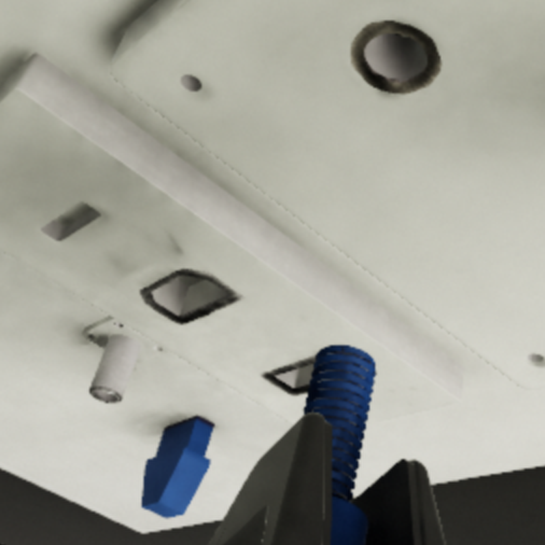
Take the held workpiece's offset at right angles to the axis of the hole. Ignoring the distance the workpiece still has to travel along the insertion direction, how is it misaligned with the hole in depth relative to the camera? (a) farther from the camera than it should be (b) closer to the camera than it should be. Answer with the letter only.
a
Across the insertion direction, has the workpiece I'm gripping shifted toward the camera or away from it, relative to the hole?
It has shifted away from the camera.
